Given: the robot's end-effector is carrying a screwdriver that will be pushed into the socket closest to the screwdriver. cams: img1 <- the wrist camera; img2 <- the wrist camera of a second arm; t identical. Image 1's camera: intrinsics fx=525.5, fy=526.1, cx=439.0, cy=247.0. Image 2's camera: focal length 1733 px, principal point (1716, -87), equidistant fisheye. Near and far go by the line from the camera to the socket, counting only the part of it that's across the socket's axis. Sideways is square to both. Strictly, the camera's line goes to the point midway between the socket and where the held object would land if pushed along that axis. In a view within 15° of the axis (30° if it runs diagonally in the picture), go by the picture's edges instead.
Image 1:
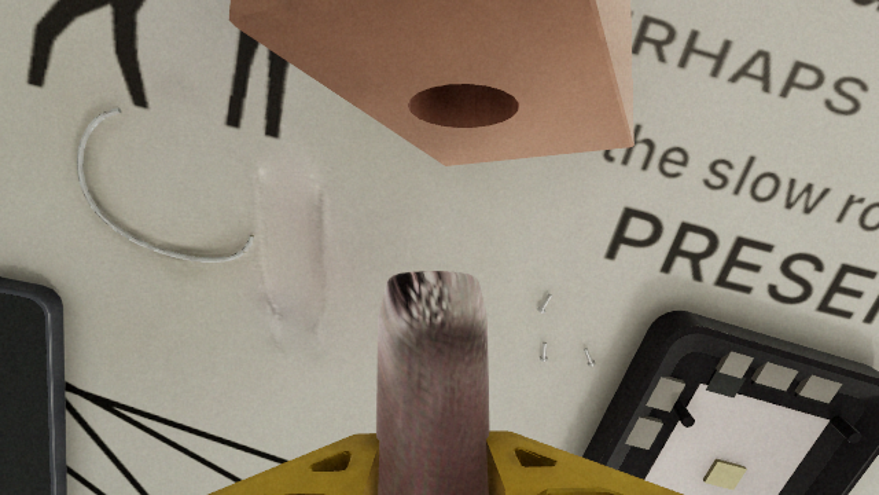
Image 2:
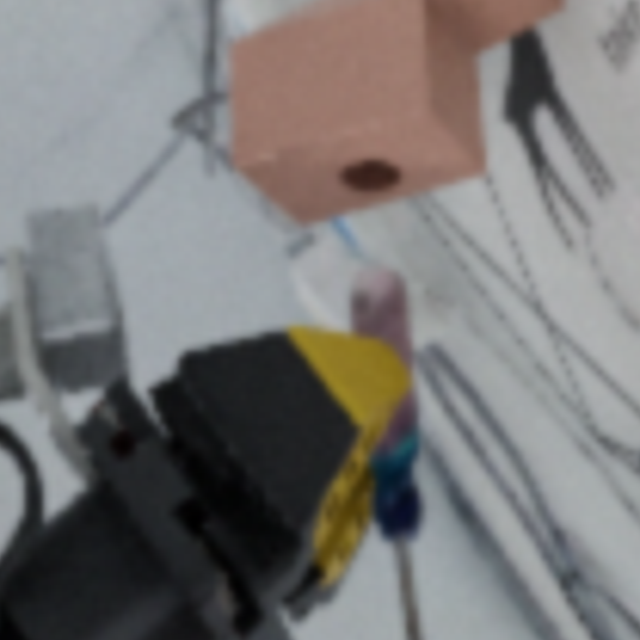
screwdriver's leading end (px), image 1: (432, 270)
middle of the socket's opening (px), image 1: (463, 108)
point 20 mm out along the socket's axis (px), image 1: (461, 214)
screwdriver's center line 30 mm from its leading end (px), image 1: (433, 449)
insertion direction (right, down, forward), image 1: [0.03, -0.99, 0.13]
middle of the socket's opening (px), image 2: (371, 176)
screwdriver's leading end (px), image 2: (378, 274)
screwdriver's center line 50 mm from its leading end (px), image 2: (388, 430)
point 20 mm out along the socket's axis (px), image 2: (375, 235)
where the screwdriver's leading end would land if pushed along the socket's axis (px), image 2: (370, 183)
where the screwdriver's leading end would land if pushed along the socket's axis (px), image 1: (437, 106)
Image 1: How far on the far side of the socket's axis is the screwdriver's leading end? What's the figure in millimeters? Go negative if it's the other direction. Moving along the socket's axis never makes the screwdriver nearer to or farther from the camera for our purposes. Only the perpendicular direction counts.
-0.5
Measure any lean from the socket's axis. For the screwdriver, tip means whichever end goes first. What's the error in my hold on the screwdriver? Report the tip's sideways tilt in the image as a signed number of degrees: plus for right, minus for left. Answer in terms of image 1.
-2°
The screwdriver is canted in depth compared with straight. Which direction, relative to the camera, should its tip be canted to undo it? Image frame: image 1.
Toward the camera
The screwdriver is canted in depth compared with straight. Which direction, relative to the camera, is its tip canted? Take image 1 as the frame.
Away from the camera
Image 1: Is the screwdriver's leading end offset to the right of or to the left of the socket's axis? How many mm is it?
left, 4.8 mm
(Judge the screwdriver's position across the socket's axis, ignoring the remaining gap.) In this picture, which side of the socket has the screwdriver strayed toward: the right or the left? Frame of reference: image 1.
It has strayed toward the left.
